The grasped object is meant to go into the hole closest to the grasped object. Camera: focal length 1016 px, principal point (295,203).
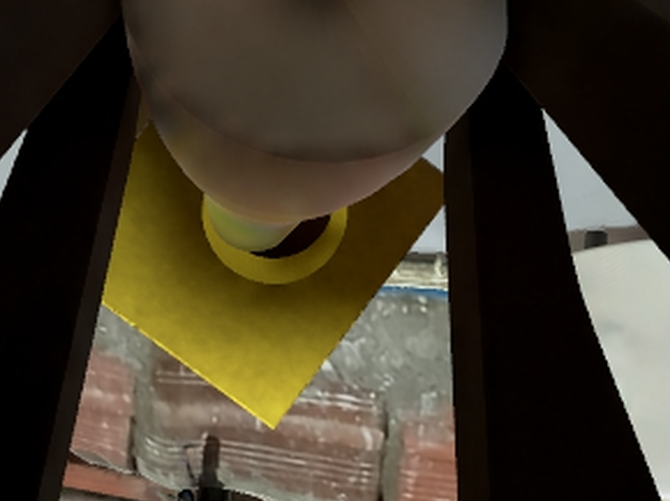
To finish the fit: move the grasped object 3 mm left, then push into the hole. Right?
Not yet. That move goes the wrong way. Swing the grasped object's back end 5 deg left and 19 deg toward the bottom of the picture, pivoting on its leading end. Move the grasped object 3 mm right. Then push it straight in.
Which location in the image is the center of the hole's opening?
(274,211)
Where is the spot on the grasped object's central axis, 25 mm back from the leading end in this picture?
(267,155)
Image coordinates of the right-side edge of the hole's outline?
(347,211)
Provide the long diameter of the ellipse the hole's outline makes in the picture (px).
145
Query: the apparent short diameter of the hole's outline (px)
143
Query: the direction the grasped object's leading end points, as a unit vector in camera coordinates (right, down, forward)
[-0.11, 0.26, 0.96]
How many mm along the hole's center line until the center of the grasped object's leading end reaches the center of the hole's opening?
Hard to tell from nearly end-on: about 1 to 17 mm. A look from the side would help.
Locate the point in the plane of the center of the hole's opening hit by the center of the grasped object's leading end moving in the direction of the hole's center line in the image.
(252,208)
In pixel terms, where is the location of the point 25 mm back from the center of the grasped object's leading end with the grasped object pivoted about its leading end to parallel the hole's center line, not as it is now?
(247,225)
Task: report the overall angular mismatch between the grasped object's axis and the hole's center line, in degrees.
19
